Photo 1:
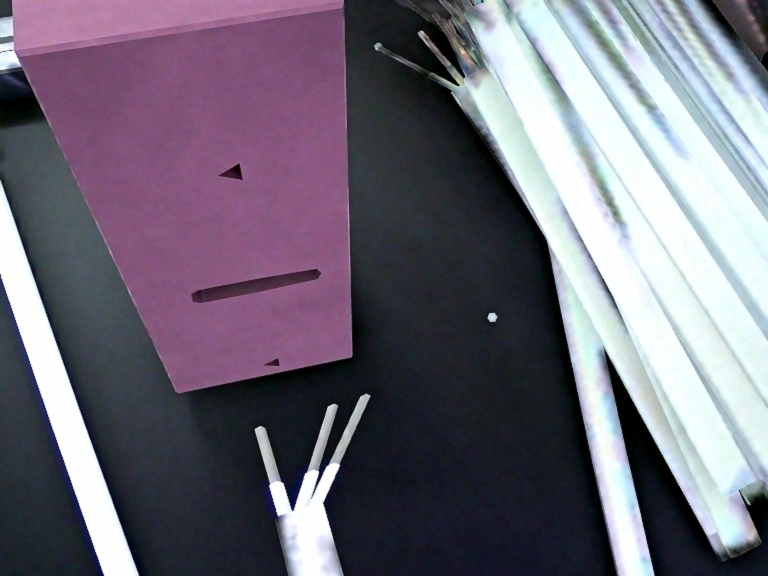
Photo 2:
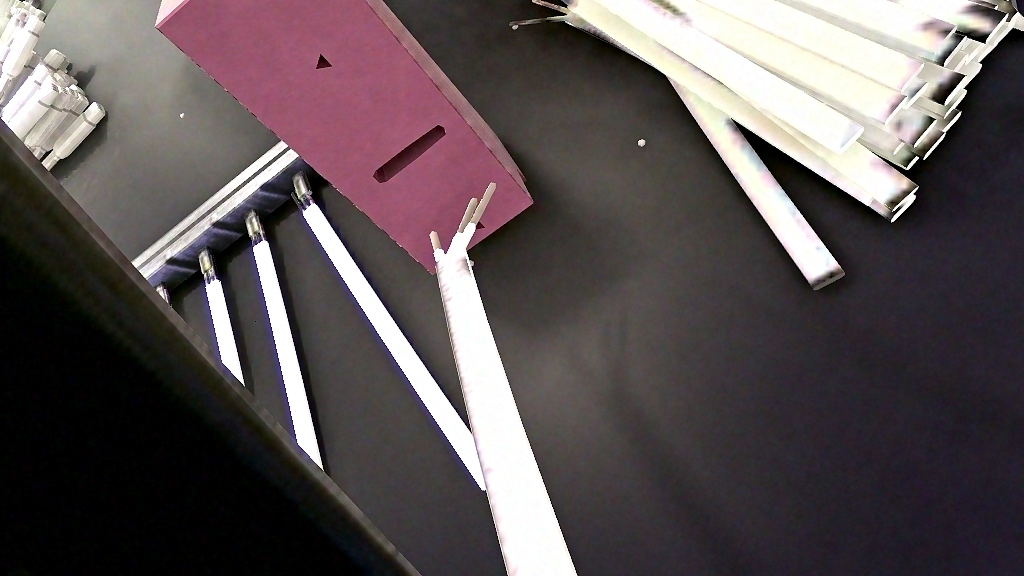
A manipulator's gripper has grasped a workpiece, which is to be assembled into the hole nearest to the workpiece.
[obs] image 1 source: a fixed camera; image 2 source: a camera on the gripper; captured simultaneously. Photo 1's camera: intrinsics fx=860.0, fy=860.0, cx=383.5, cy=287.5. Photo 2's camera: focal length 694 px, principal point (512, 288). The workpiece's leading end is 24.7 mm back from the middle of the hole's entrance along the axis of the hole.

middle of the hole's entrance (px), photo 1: (257, 285)
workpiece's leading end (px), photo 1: (313, 413)
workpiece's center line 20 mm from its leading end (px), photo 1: (343, 501)
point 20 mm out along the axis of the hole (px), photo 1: (274, 376)
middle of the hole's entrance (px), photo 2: (409, 154)
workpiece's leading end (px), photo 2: (463, 210)
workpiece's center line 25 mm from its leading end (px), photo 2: (478, 246)
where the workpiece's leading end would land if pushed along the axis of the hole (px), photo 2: (445, 163)
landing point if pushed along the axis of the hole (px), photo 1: (290, 303)
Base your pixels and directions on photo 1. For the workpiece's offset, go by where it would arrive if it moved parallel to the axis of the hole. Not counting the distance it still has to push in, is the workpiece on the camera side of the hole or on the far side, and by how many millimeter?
On the far side, 9.8 mm.
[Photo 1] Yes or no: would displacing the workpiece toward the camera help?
Yes
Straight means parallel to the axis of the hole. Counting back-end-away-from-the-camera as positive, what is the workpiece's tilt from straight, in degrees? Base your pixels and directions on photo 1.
-13 degrees
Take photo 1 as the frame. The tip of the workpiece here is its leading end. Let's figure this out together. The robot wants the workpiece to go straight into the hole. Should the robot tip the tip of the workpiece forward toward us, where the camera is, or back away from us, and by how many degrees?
Forward toward us, 13 degrees.
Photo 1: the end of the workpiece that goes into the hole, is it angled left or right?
left
